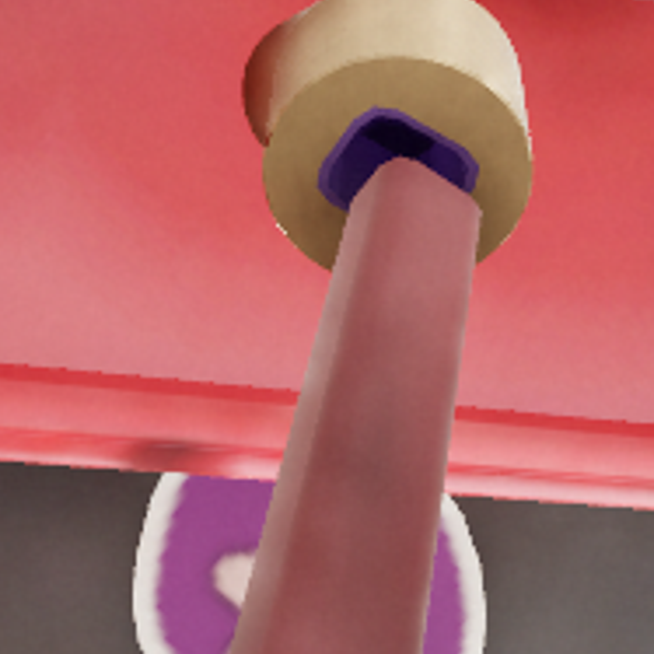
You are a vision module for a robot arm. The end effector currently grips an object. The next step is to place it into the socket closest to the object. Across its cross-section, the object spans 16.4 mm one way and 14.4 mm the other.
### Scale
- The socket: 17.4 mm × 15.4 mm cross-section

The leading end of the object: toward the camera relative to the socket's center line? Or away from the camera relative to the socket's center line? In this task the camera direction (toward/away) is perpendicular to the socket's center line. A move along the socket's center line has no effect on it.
Away
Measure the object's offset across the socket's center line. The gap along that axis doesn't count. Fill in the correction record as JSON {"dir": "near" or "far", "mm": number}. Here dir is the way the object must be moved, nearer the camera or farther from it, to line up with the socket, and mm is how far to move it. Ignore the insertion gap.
{"dir": "near", "mm": 4.5}
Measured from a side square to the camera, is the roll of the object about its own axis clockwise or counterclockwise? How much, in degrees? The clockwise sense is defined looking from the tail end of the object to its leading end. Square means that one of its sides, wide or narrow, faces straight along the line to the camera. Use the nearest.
Clockwise, 25 degrees
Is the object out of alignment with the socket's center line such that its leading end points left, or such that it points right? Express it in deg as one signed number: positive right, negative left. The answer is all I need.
7
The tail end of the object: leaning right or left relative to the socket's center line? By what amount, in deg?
Left, 7 degrees
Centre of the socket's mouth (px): (397, 176)
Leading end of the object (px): (414, 214)
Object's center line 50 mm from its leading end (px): (368, 441)
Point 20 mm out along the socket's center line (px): (398, 254)
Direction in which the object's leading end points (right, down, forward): [0.09, -0.45, 0.89]
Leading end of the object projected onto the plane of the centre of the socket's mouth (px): (414, 203)
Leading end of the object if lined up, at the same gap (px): (398, 186)
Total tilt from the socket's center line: 7 degrees
